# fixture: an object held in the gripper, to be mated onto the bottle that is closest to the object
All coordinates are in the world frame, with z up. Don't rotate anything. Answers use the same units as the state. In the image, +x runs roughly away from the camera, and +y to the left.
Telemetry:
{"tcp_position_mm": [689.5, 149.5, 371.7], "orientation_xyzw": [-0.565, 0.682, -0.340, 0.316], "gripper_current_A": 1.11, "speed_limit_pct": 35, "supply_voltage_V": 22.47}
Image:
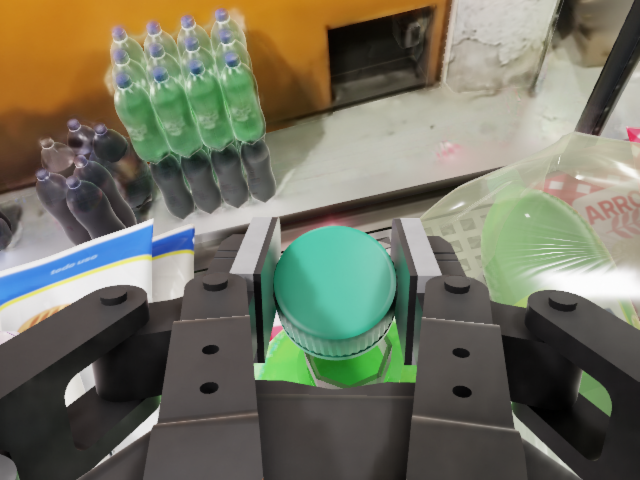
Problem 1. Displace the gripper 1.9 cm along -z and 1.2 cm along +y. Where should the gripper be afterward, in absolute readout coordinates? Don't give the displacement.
[689.5, 161.5, 352.7]
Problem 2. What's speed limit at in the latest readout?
35%
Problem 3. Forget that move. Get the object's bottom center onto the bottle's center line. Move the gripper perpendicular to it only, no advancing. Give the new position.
[685.2, 147.7, 371.7]
